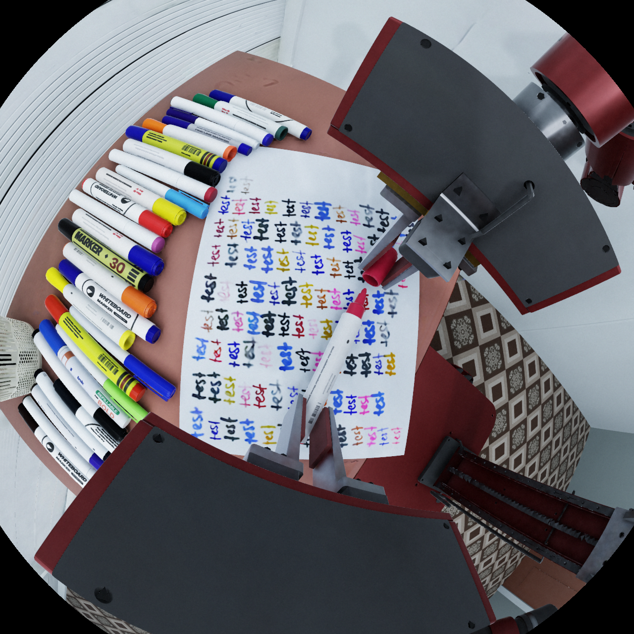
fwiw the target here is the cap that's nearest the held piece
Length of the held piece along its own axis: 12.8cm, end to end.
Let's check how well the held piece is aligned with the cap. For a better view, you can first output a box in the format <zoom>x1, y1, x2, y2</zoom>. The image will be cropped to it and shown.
<zoom>310, 250, 410, 350</zoom>
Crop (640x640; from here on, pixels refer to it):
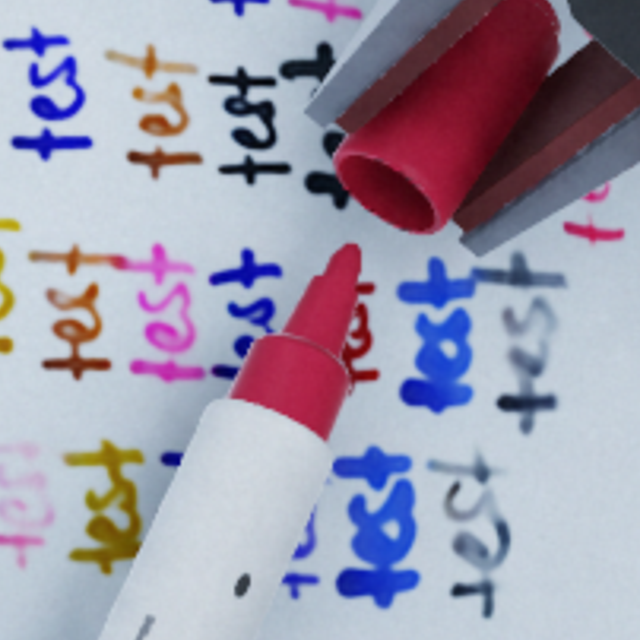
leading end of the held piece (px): (355, 242)
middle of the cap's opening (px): (386, 193)
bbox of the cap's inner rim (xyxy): [339, 155, 435, 230]
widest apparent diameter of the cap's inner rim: 113 px
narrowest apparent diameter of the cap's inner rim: 47 px
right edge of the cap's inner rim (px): (433, 226)
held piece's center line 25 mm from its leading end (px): (278, 417)
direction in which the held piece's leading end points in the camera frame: [0.43, -0.88, 0.22]

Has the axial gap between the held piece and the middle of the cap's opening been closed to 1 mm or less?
no
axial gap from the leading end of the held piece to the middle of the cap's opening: 5.7 mm
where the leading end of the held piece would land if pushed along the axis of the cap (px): (379, 207)

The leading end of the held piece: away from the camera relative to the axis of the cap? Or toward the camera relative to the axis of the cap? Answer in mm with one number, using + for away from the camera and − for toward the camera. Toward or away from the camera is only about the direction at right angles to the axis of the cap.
4.9

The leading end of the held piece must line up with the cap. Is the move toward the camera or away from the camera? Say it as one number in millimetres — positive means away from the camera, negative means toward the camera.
-4.9

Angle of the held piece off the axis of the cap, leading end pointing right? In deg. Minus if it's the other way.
-10.5

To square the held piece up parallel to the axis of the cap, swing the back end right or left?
left
